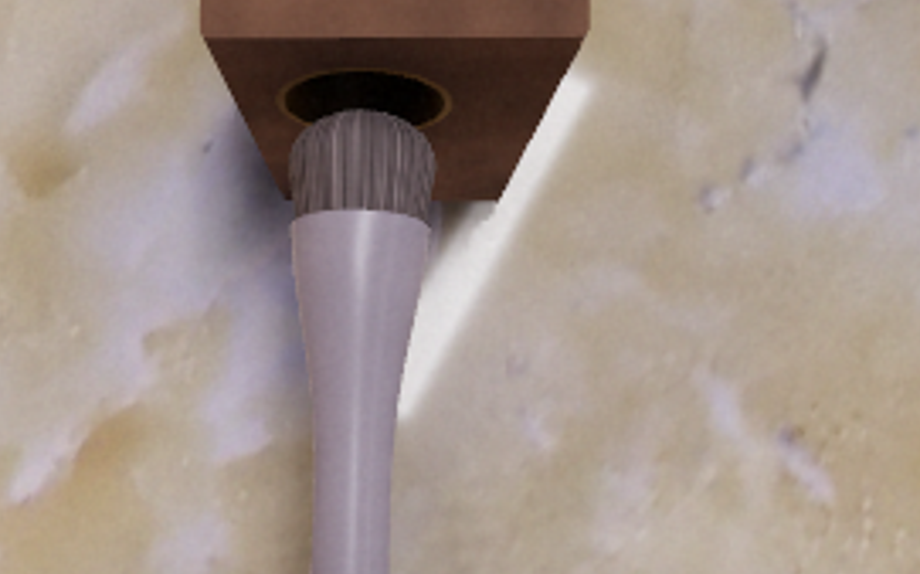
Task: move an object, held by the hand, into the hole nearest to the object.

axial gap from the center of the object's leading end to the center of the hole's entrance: 2.3 mm
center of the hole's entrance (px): [364, 105]
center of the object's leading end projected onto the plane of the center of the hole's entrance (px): [363, 98]
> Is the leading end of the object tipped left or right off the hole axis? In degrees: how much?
0°
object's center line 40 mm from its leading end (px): [353, 465]
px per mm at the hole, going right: 8.4
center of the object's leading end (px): [363, 117]
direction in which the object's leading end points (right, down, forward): [0.03, -1.00, 0.09]
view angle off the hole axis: 66°
